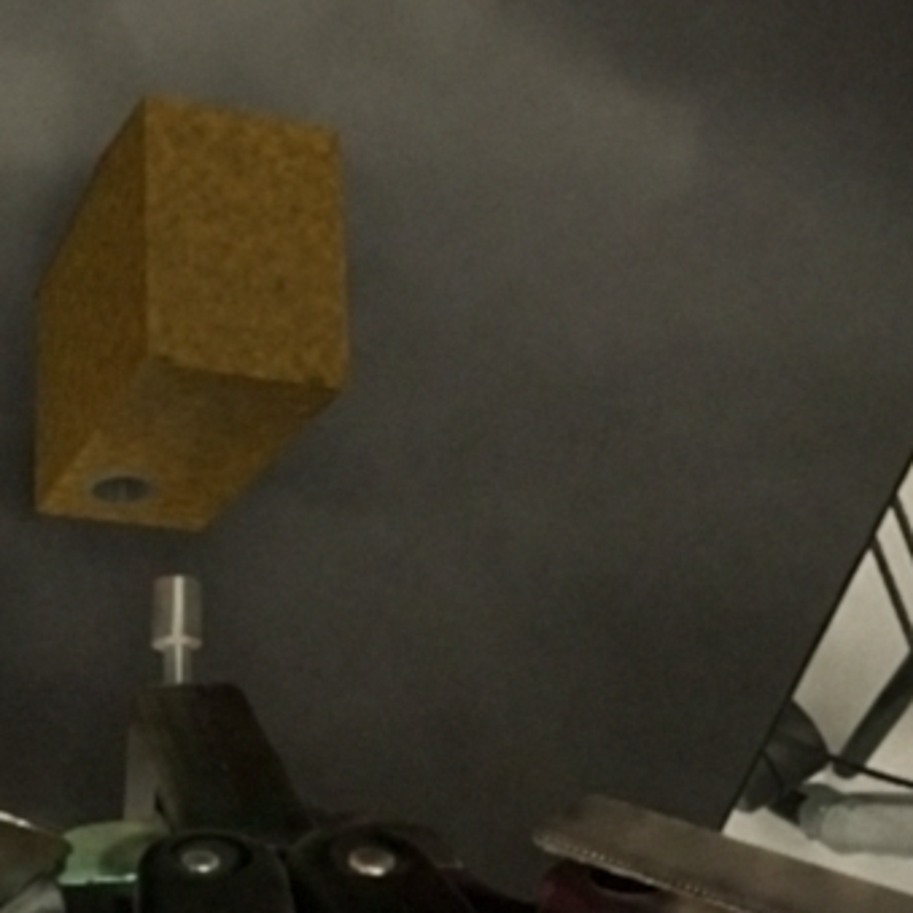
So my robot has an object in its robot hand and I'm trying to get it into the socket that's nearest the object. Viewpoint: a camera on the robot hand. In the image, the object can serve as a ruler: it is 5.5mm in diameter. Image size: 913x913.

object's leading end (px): (175, 582)
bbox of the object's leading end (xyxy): [150, 574, 200, 591]
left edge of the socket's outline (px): (91, 490)
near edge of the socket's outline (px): (121, 477)
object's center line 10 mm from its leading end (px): (177, 668)
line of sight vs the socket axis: 67°
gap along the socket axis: 12.5 mm
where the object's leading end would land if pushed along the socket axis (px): (174, 479)
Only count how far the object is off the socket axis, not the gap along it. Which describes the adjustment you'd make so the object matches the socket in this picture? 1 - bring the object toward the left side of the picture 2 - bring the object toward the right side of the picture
1
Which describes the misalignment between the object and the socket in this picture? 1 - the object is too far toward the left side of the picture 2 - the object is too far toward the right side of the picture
2
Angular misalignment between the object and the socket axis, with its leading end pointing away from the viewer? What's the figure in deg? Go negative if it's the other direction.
0
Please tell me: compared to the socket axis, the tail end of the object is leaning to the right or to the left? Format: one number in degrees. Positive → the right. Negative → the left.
0
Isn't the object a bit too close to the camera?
Yes
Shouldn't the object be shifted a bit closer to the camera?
No
